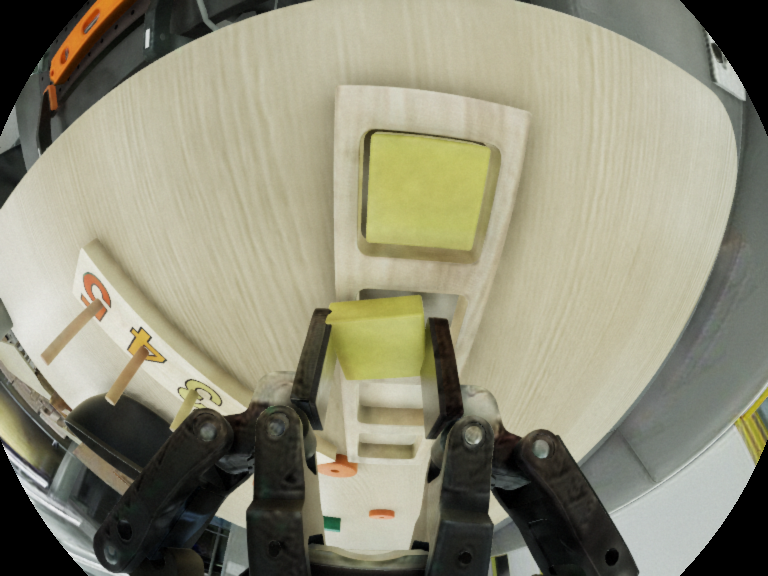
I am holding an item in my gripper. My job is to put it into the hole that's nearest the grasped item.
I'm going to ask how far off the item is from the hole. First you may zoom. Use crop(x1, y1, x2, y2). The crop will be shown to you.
crop(230, 120, 540, 430)
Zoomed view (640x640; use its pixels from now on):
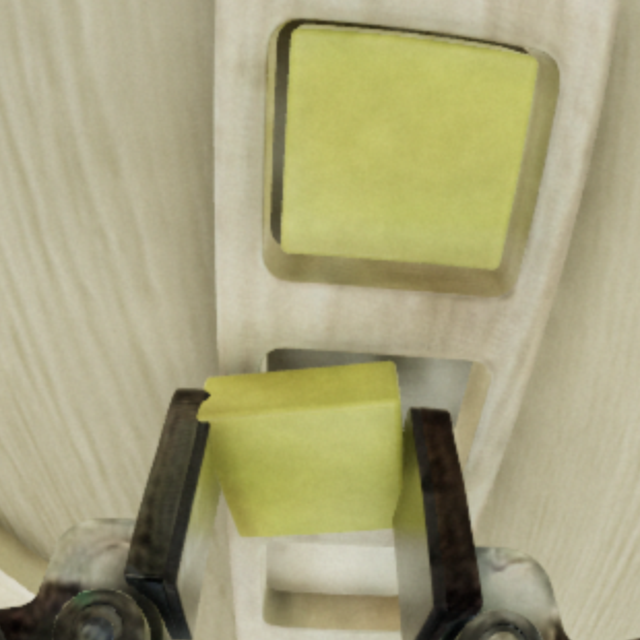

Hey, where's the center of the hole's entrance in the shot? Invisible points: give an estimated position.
[368, 442]

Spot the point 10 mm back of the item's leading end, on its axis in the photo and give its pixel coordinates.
[309, 477]

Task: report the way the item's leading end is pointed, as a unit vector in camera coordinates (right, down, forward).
[0.02, -0.59, 0.81]

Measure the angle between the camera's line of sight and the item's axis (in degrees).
45

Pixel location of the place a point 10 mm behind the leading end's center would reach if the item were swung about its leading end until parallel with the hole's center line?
[309, 475]

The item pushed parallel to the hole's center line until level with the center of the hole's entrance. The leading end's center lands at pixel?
[311, 431]

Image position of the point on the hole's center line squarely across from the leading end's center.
[368, 446]

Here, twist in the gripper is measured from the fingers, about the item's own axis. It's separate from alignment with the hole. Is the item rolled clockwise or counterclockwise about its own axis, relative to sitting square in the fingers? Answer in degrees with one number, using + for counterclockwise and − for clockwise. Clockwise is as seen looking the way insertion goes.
12

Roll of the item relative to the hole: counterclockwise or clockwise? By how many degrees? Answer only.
12 degrees counterclockwise

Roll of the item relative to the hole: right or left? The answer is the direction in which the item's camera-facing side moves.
left

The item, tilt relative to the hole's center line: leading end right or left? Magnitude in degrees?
0 degrees

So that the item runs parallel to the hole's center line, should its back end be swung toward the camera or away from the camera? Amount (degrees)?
3 degrees toward

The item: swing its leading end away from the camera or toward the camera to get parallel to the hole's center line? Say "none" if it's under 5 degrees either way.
none

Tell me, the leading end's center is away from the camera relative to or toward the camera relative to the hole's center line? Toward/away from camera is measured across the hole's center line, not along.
toward
